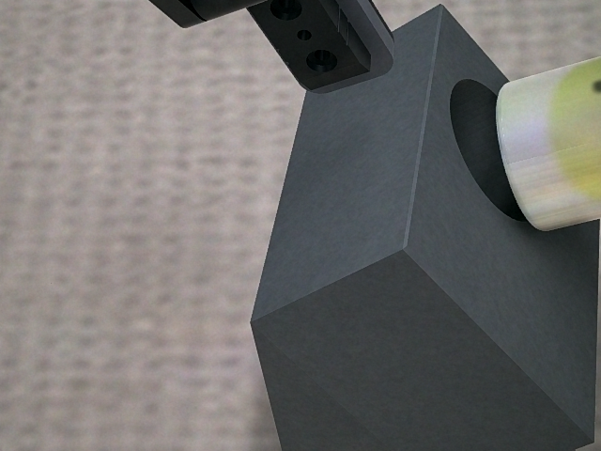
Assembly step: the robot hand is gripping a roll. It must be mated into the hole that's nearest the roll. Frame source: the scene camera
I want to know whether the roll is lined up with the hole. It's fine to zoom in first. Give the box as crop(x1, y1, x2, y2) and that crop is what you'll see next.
crop(251, 0, 601, 350)
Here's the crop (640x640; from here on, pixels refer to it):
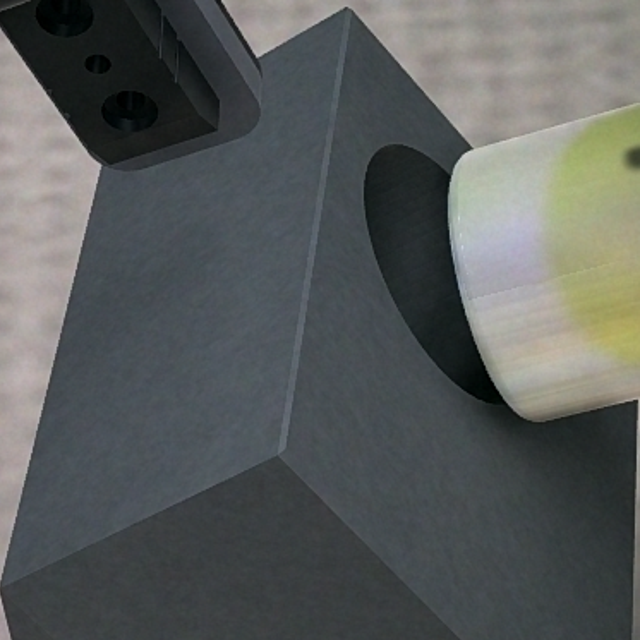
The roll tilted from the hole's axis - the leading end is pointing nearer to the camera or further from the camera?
Nearer
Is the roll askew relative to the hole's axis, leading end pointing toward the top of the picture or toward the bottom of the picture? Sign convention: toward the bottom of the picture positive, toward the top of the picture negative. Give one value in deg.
-11
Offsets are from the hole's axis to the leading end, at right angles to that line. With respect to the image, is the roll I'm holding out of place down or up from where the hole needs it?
down
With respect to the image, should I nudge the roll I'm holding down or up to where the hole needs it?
up
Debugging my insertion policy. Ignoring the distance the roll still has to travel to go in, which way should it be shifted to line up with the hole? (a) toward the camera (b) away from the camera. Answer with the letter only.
a
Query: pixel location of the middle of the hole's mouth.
(449, 273)
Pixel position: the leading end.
(494, 289)
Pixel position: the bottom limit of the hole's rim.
(513, 400)
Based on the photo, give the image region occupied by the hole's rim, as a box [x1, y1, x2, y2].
[364, 144, 530, 404]
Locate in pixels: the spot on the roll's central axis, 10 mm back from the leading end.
(564, 270)
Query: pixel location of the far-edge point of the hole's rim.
(501, 248)
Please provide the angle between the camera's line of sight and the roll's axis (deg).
75°
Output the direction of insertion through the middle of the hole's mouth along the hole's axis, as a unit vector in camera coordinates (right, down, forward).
[-0.75, 0.39, 0.53]
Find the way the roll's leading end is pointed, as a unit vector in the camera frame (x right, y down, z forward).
[-0.89, 0.23, 0.40]
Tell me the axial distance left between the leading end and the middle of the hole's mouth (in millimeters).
4.3 mm
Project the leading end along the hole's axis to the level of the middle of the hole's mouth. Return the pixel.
(468, 302)
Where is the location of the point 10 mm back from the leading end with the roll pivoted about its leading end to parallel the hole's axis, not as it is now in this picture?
(556, 258)
